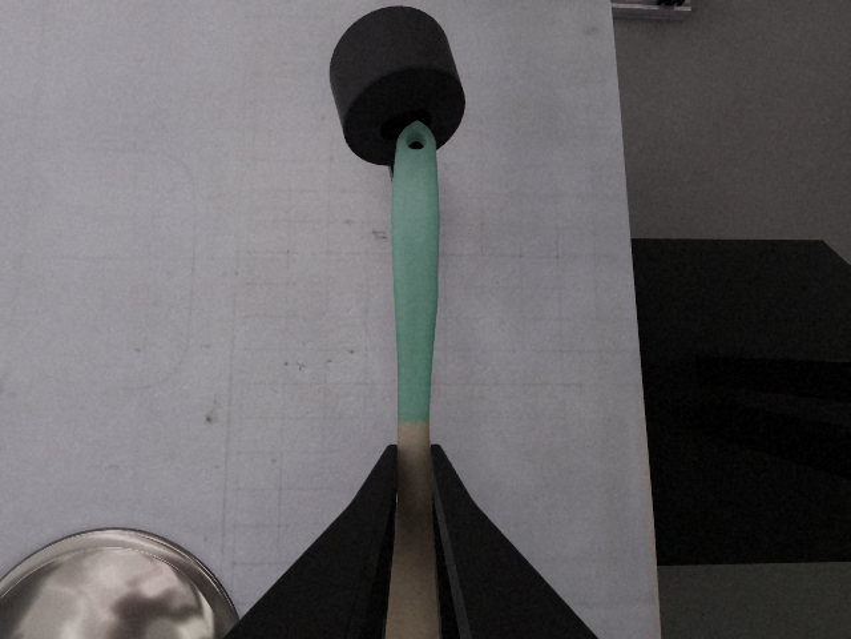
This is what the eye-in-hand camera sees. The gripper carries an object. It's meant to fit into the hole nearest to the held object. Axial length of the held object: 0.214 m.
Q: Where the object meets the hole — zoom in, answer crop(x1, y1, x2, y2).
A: crop(300, 70, 500, 270)
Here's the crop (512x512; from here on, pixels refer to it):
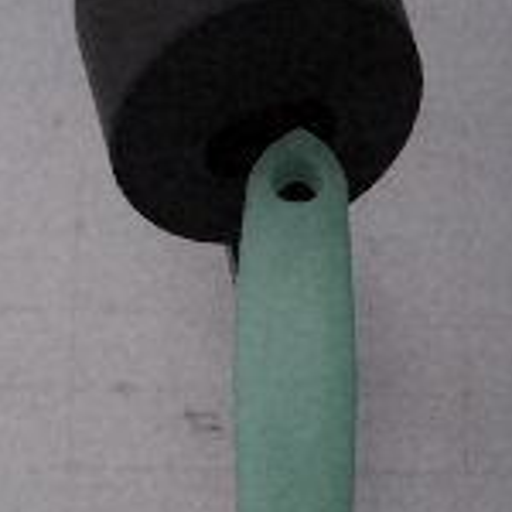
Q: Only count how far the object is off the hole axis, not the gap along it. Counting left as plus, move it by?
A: 4.1 mm
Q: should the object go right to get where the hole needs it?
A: no
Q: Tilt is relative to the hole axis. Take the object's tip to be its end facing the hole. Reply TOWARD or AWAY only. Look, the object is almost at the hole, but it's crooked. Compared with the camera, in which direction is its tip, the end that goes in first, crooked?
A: AWAY
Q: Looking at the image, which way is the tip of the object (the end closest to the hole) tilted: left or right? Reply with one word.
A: right
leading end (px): (299, 142)
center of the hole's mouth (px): (270, 143)
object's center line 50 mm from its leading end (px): (298, 473)
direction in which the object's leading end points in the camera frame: [0.00, -1.00, 0.08]
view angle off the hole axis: 52.8 degrees
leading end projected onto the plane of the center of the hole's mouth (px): (296, 133)
